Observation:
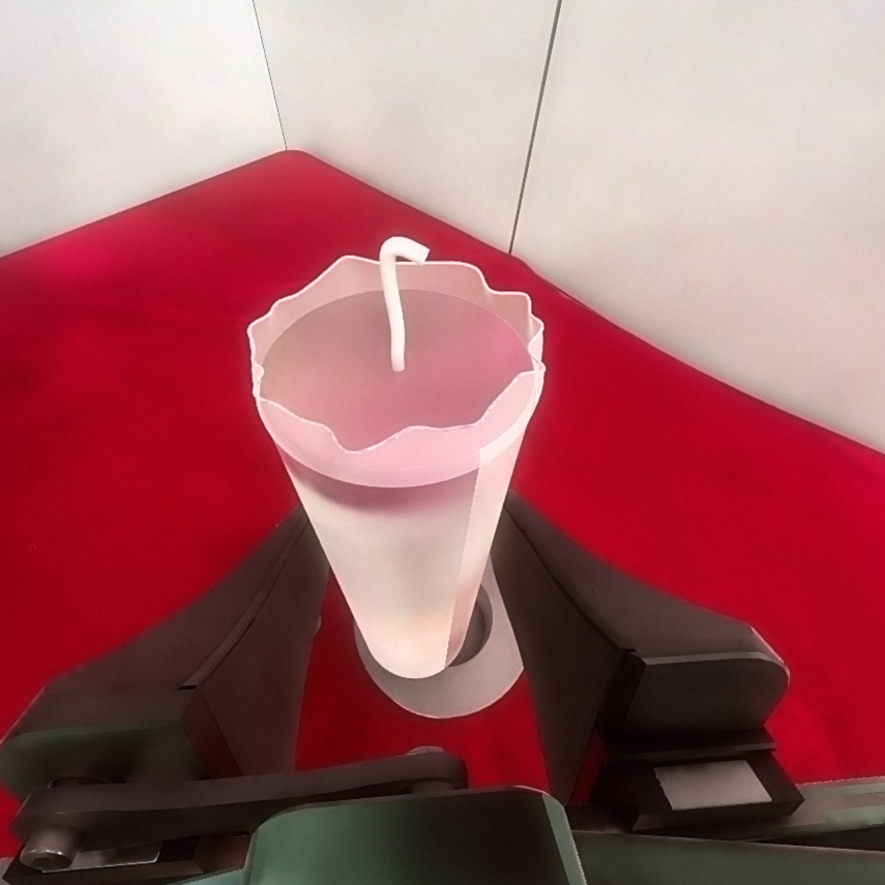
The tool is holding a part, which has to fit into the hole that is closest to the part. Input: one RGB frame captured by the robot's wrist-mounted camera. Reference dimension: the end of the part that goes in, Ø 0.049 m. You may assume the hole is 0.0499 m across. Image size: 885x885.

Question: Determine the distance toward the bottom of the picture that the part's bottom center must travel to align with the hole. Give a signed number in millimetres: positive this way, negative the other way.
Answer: -6.6
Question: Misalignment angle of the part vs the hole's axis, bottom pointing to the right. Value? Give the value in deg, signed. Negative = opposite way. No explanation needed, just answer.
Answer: 1
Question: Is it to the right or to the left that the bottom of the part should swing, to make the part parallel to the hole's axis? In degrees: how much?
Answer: left, 1°
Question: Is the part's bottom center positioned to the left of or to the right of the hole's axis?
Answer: left
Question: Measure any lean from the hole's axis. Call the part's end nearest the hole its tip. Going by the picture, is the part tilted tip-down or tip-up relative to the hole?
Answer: tip-down
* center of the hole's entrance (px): (443, 612)
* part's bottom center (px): (414, 622)
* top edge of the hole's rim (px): (442, 564)
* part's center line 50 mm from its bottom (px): (412, 584)
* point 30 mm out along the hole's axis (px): (447, 597)
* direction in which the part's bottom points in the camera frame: [-0.01, 0.59, 0.81]
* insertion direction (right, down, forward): [-0.02, 0.52, 0.85]
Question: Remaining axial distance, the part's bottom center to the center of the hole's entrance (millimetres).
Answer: Unclear from nearly end-on: probably 5 to 28 mm. A look from the side would settle it.
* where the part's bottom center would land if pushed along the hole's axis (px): (415, 626)
